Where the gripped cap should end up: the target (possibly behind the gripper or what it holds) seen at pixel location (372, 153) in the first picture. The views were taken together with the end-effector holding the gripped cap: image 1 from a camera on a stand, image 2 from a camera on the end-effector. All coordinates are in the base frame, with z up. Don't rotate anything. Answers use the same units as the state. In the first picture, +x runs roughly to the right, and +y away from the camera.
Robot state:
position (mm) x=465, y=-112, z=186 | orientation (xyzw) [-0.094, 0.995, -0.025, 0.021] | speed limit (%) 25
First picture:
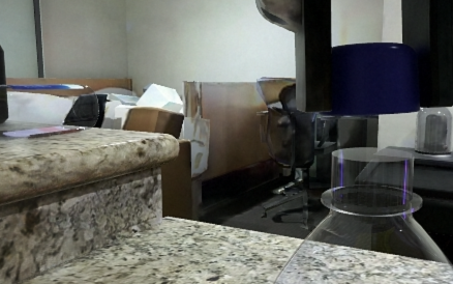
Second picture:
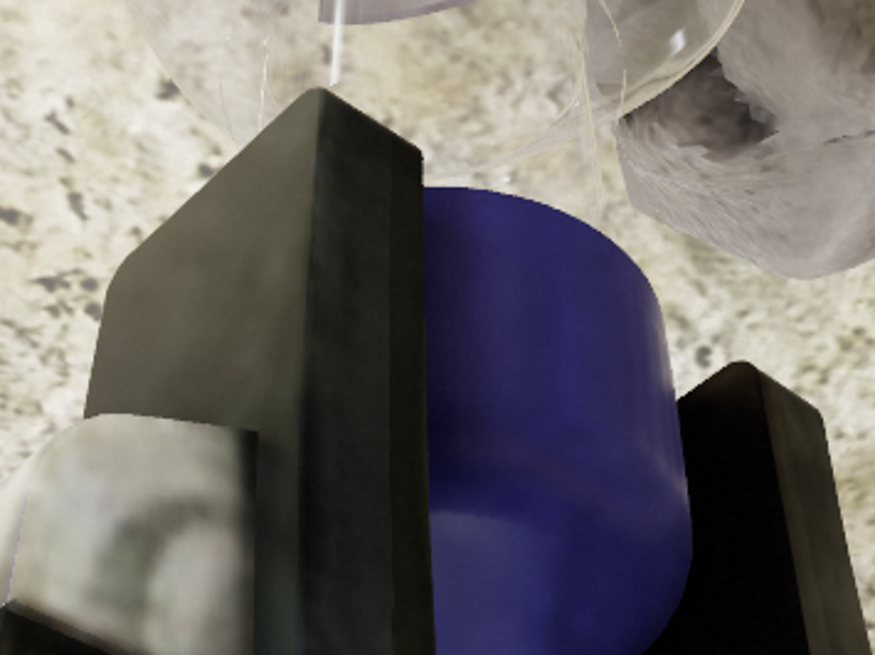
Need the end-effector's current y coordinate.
-112
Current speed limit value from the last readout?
25%
